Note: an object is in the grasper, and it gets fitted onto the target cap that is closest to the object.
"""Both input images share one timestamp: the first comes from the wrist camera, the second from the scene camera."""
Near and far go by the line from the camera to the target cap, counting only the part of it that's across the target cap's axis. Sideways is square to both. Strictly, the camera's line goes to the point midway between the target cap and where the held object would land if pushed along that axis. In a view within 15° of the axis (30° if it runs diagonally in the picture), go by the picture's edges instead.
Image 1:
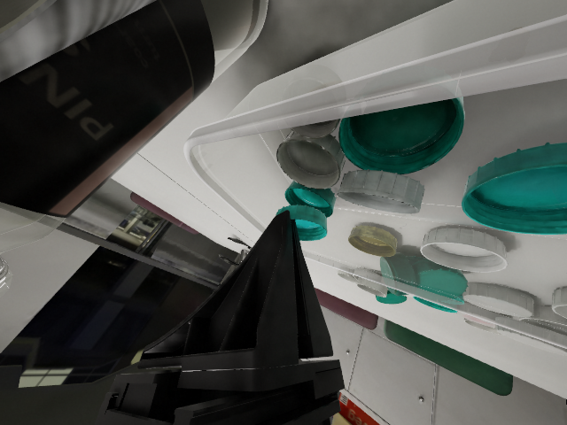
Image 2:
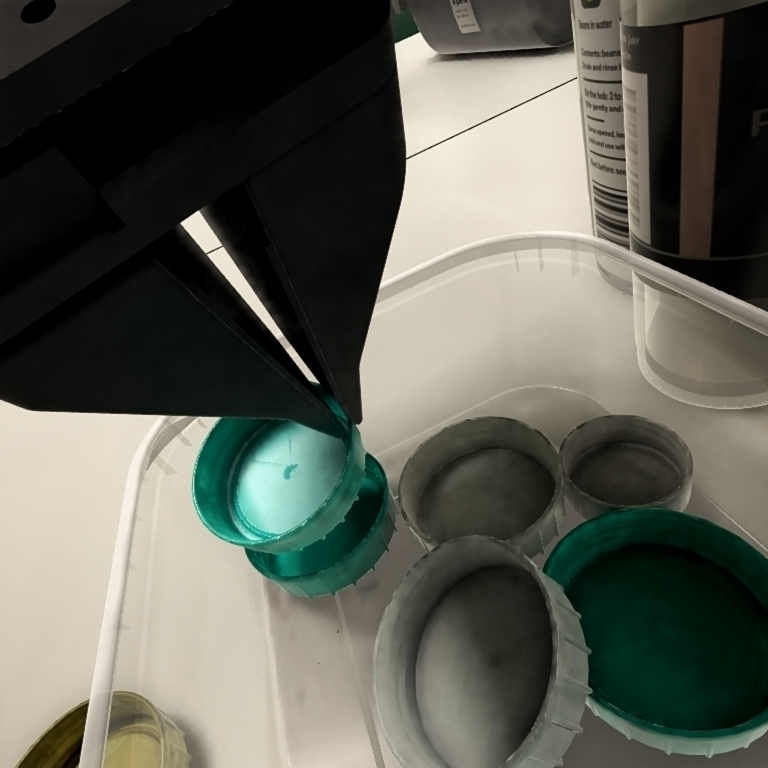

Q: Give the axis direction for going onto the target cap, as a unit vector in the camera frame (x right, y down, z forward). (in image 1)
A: [0.44, -0.82, 0.37]
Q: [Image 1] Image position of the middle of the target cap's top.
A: x=307, y=204
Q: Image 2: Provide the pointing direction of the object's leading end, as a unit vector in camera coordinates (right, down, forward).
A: [0.30, 0.52, 0.80]
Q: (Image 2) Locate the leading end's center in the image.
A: x=293, y=474
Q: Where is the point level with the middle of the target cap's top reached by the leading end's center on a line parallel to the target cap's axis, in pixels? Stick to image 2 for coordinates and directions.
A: x=313, y=504
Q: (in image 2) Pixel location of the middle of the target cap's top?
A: x=314, y=505
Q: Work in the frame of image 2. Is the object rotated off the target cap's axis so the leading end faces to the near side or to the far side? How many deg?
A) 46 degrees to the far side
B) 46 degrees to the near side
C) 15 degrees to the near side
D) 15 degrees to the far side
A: D
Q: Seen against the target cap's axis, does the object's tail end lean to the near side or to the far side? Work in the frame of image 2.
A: Near side
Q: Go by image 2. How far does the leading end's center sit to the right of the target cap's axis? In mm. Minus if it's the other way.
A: 0.0
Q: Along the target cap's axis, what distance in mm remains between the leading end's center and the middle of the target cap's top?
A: 12.6 mm
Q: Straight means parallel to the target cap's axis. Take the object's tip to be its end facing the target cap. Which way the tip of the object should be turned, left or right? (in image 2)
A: It should be turned to the left.
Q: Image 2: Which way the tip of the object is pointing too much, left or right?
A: It points too much to the right.
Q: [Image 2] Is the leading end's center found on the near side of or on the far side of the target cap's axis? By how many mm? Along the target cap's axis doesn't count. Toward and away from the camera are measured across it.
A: Far side, 0.2 mm
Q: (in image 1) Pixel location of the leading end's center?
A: x=301, y=217
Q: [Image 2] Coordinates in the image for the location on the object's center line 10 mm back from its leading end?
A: x=273, y=458
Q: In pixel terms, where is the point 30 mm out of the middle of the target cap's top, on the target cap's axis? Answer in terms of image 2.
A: x=260, y=426
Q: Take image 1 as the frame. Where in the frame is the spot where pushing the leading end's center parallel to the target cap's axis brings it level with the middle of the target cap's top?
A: x=307, y=204
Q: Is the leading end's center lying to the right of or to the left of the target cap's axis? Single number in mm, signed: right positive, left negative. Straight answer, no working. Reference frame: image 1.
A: -0.1
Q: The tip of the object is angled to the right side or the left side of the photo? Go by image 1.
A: It is angled to the left side.
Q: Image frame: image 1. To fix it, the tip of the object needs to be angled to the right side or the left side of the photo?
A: It needs to be angled to the right side.
